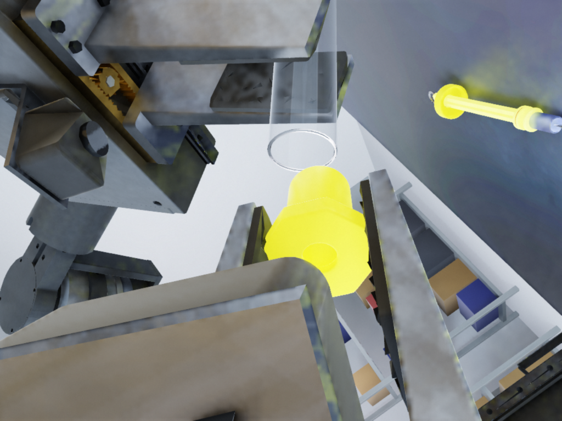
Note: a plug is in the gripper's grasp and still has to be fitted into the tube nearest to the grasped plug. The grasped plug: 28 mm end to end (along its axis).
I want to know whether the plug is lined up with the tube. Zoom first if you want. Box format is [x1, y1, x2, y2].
[200, 40, 500, 340]
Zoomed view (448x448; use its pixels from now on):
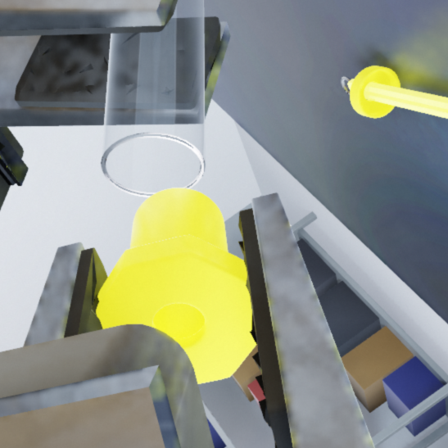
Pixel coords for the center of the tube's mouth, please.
(152, 168)
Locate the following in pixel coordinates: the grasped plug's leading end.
(178, 227)
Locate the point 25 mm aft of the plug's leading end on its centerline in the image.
(178, 311)
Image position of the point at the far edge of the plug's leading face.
(177, 266)
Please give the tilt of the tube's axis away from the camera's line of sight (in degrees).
53.3 deg
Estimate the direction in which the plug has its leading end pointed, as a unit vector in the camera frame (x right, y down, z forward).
[0.06, -0.53, 0.85]
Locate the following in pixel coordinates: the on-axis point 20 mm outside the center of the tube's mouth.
(149, 264)
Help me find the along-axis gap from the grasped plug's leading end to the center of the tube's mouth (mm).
11 mm
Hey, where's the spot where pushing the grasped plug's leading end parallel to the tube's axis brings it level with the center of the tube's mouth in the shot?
(179, 174)
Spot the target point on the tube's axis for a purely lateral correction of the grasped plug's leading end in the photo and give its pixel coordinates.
(151, 221)
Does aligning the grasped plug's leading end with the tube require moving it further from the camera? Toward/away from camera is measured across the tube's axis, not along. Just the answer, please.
no
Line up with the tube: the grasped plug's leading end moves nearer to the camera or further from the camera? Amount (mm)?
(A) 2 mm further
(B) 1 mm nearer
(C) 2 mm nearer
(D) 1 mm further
C
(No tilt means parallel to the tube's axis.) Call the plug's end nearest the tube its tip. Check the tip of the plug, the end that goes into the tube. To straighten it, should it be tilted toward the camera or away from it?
Toward the camera
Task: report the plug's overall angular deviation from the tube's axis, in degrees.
27.7 deg
